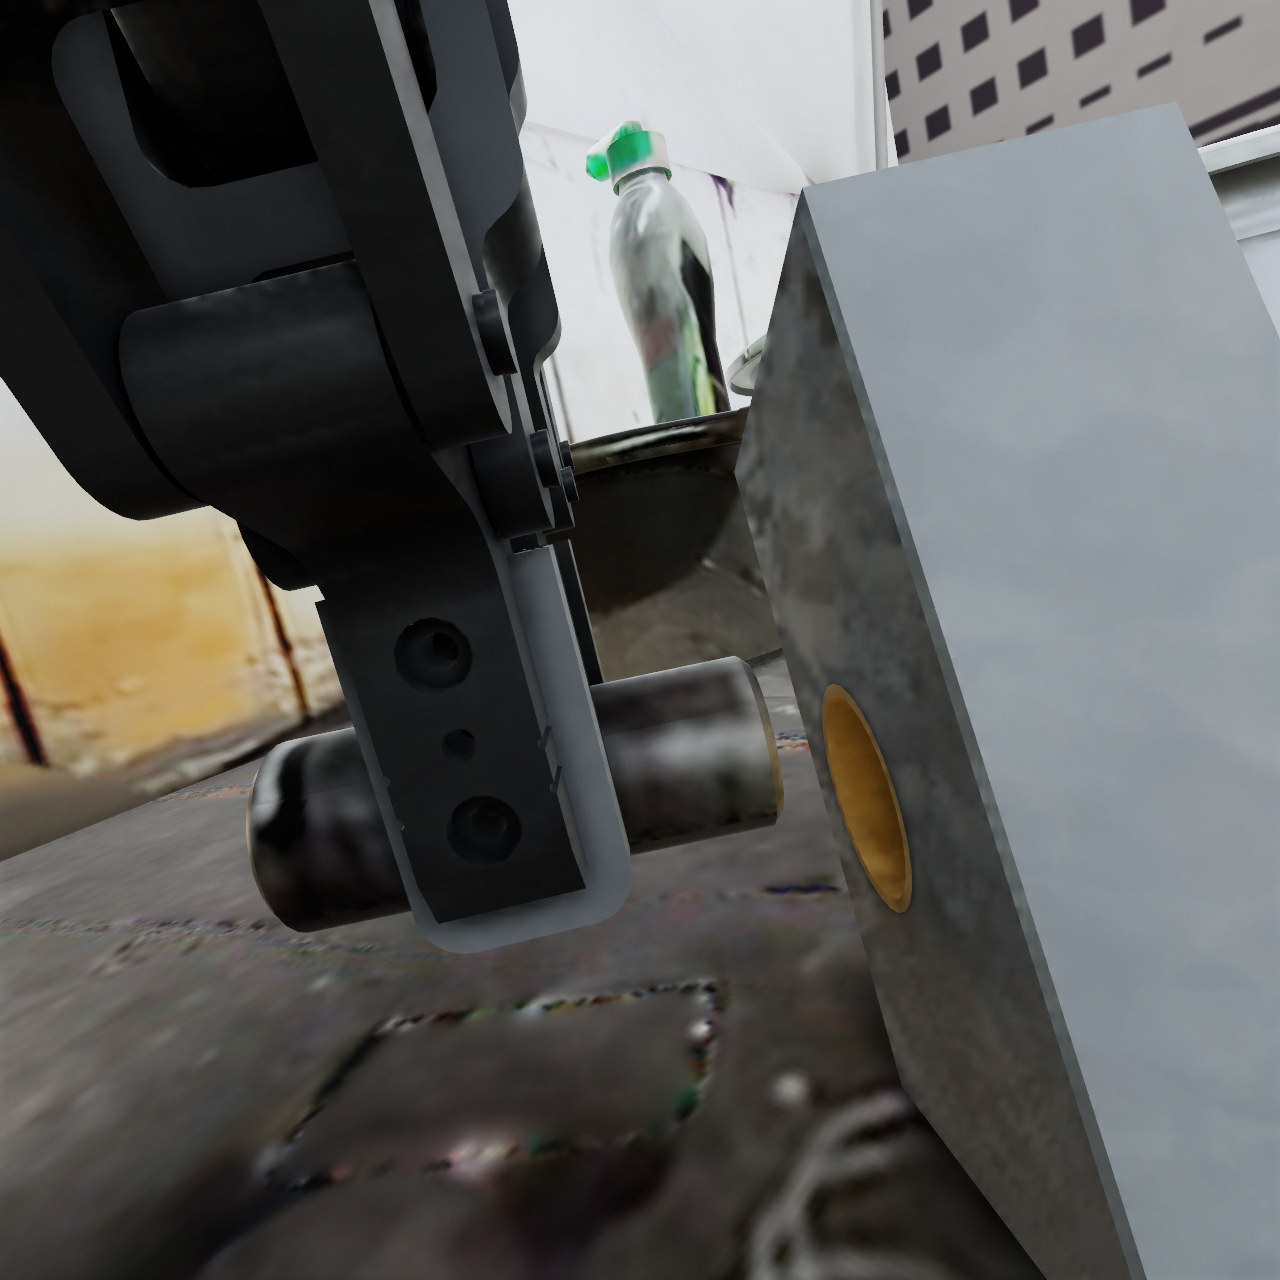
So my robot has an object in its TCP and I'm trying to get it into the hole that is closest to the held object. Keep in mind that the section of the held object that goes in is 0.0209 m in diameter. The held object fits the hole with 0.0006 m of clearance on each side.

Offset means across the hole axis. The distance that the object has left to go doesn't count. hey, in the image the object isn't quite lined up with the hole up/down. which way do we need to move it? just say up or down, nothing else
down
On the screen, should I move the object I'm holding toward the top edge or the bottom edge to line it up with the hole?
bottom
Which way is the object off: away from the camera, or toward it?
away
